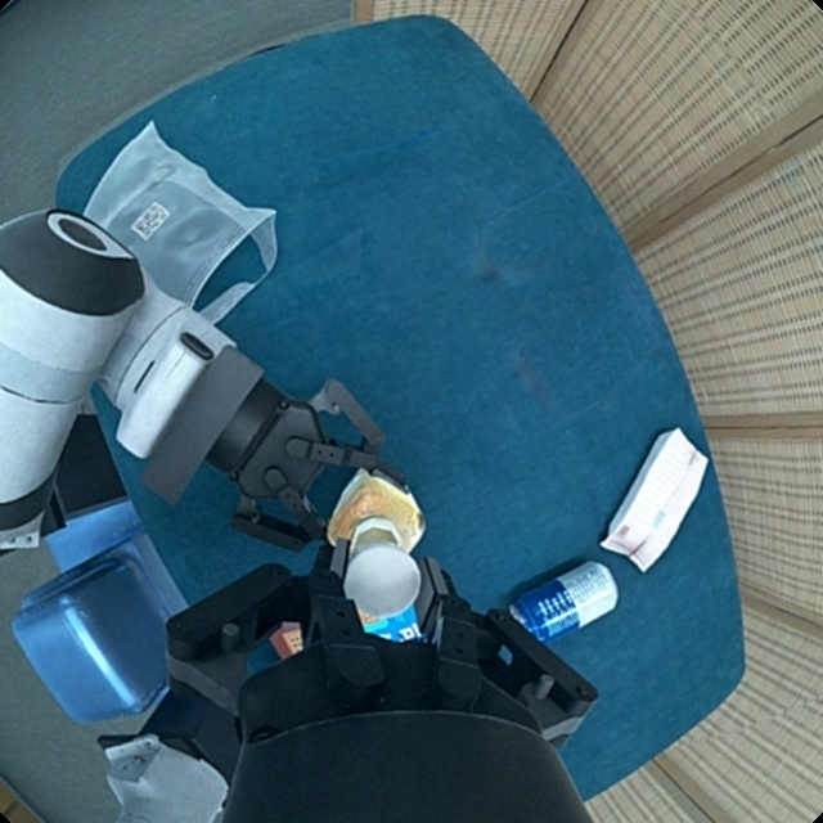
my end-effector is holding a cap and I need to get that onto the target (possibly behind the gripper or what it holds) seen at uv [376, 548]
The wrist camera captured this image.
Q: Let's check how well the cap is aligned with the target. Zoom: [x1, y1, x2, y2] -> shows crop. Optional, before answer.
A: [330, 490, 460, 620]
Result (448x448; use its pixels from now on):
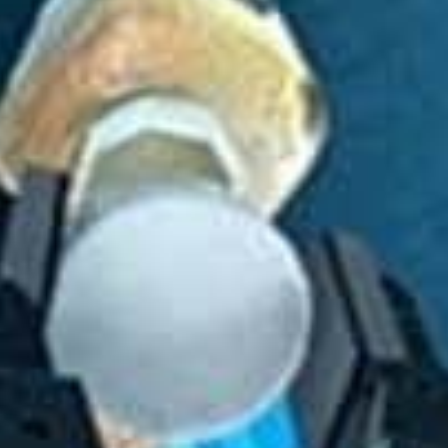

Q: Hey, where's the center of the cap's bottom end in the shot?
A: (165,297)

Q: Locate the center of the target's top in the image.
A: (160,202)

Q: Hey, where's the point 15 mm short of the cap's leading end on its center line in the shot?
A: (178,316)

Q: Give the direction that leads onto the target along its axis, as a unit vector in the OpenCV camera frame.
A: [-0.10, 0.02, 0.99]

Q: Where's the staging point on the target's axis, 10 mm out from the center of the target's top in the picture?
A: (161,221)

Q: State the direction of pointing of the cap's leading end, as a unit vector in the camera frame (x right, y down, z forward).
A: [-0.19, 0.24, 0.95]

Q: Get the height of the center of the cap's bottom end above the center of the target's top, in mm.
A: 43 mm

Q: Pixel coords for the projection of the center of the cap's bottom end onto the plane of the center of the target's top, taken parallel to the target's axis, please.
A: (160,203)

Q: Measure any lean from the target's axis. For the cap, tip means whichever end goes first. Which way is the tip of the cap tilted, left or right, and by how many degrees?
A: Left, 6 degrees

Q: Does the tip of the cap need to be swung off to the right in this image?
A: Yes.

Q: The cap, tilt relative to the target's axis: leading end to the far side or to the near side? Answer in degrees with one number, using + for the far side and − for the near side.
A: 12

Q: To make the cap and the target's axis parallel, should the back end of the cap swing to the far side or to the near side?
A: far side
